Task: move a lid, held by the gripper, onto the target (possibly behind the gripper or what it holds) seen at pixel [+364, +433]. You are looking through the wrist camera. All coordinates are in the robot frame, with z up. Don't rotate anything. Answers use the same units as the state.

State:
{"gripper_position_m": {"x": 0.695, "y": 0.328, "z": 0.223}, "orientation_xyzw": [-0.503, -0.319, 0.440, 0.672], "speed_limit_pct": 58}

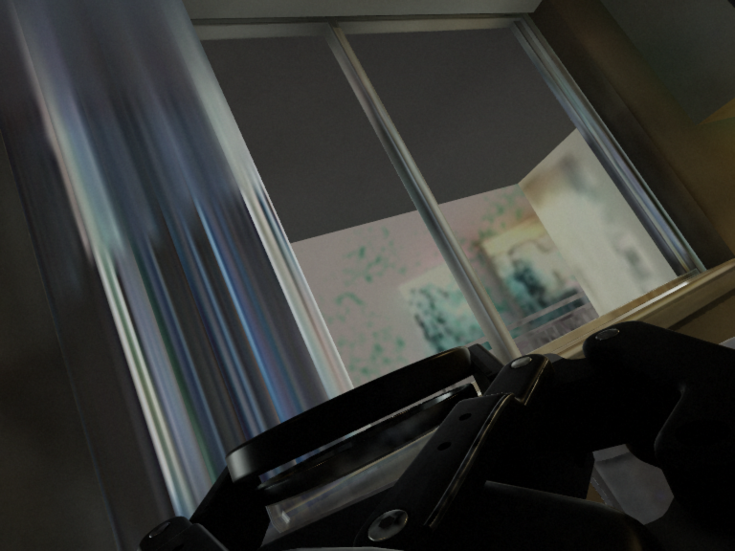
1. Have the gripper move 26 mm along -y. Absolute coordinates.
{"x": 0.695, "y": 0.302, "z": 0.223}
